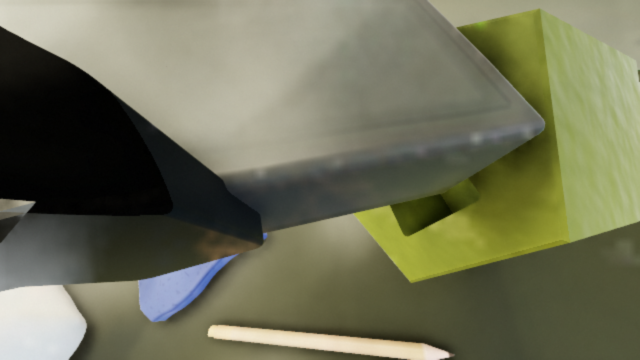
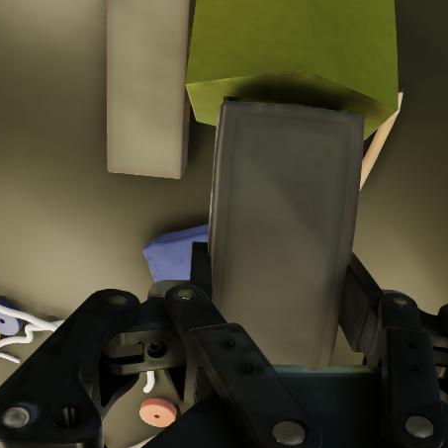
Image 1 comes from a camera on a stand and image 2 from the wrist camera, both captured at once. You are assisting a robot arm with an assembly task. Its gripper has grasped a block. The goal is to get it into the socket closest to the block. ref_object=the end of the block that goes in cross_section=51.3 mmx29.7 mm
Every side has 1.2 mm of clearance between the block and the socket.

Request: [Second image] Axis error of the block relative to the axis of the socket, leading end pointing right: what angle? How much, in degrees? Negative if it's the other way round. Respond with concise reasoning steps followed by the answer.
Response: Leading end at x=288, y=107
50 mm back along its center line: x=275, y=242
If it were straight, that would be at x=275, y=245
The difference has a component of 0.2 px left
At about 2.76 px/mm, that's 0.2 / 2.76 = 0.1 mm
Its rear end leans asin(0.1 / 50) = 0° that way
So: 0

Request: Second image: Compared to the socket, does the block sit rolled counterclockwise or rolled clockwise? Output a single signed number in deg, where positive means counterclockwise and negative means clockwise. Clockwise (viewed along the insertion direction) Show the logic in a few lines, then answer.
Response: Across its leading end, its midline runs from x=219, y=101 to x=352, y=115
Matched to the socket, that would run from x=219, y=102 to x=354, y=115
So it's rolled about 6° clockwise
So: -6

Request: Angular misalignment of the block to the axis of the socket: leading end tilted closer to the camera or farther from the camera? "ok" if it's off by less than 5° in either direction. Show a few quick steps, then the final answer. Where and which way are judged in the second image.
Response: If it were straight, the block would be seen about 71° from end-on
It's seen about 84° from end-on
Its rear end leans 84 - 71 = 13° farther from the camera, so its leading end points closer to the camera
So: Closer

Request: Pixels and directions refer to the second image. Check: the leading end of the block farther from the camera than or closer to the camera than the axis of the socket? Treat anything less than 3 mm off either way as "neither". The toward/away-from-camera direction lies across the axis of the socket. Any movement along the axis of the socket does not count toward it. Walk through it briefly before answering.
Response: The second image: leading end at x=288, y=107, socket at x=287, y=115
The first image: leading end at x=433, y=95, socket at x=399, y=158
Let g be the gap along the axis, d the offset away from the second image's camera, and s the offset to the right in the second image
s ≈ 0.0 mm
In the second image it looks -2.7 mm out along the axis: 0.95 g + 0.31 d = -2.7
In the first image it looks -18.0 mm across the axis (down is positive): 0.72 d + 0.7 s = -18.0
Solving: g = 5.3 mm, d = -25.0 mm
So: Closer
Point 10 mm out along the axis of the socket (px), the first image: x=378, y=157
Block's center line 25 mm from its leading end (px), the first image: x=351, y=104
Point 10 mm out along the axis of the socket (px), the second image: x=285, y=138
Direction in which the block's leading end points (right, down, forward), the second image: [0.07, -0.98, -0.17]
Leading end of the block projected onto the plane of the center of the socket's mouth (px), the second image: x=288, y=94
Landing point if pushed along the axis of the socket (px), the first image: x=447, y=97

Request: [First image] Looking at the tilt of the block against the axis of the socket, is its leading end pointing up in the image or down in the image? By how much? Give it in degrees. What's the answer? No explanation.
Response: 11° up

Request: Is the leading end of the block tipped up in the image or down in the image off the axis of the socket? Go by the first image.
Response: Up

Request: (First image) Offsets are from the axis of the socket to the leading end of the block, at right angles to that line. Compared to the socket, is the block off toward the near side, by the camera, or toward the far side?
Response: Toward the near side, 14.2 mm.

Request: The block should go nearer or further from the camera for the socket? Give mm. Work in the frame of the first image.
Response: Further, 14.2 mm.
